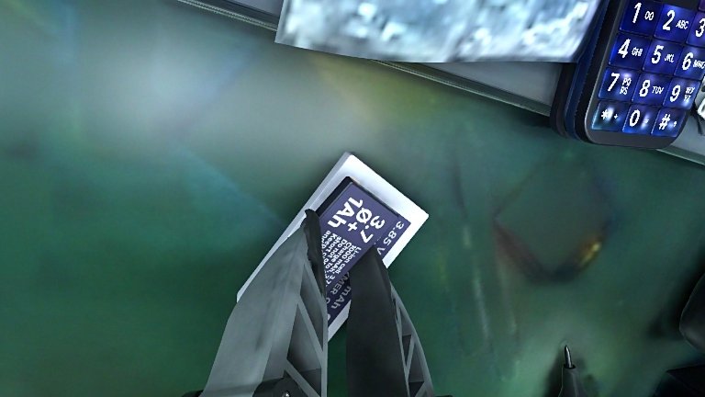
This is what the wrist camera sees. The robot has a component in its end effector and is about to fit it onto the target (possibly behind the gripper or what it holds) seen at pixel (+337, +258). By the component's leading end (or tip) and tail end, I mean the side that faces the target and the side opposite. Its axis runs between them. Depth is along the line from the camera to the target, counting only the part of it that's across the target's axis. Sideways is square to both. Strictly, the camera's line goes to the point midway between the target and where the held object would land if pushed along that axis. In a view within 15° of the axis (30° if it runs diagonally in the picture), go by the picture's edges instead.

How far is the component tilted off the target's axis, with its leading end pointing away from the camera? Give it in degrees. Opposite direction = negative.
-16
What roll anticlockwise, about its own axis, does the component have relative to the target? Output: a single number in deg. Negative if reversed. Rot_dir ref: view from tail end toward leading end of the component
-1
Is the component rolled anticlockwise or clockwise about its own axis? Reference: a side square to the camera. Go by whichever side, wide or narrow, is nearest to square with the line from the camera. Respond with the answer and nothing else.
anticlockwise
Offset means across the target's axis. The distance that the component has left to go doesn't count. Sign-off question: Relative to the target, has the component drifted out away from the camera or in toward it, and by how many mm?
In toward the camera, 17 mm
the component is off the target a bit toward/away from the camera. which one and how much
toward, 17 mm
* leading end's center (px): (330, 239)
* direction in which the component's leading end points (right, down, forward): [-0.40, -0.52, 0.76]
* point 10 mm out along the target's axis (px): (343, 269)
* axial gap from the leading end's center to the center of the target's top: 11 mm
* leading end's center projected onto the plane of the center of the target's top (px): (325, 228)
